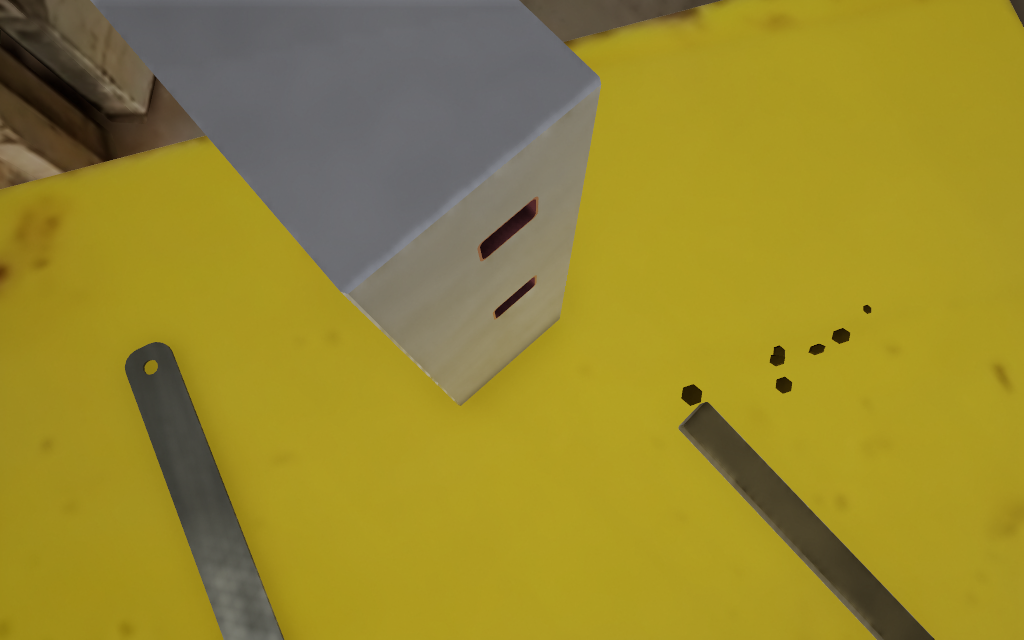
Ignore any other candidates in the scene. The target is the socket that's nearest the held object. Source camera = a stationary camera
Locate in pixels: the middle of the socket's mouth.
(515, 297)
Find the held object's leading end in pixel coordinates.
(691, 414)
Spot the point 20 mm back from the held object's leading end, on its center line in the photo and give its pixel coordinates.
(779, 506)
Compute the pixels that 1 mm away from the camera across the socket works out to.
1.2
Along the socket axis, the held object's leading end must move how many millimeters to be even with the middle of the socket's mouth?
34.8 mm
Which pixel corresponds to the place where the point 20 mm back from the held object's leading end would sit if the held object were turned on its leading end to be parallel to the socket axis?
(782, 509)
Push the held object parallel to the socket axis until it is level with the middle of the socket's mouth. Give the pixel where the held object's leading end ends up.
(548, 263)
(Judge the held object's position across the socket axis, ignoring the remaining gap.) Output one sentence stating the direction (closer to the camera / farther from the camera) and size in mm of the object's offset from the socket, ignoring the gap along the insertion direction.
The object is 2.0 mm closer to the camera.
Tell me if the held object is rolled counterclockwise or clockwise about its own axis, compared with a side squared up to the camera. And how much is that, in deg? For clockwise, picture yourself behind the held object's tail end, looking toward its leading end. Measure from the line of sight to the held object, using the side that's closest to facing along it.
22° clockwise
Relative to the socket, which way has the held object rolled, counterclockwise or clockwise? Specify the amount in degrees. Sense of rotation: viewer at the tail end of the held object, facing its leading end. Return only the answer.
9° clockwise
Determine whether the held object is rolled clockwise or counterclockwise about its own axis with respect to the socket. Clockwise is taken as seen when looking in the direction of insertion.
clockwise
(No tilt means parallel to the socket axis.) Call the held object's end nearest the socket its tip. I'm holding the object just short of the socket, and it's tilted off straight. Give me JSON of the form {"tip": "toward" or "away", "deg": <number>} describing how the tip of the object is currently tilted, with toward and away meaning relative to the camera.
{"tip": "toward", "deg": 5}
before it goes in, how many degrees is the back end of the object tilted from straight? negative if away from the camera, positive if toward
-5°
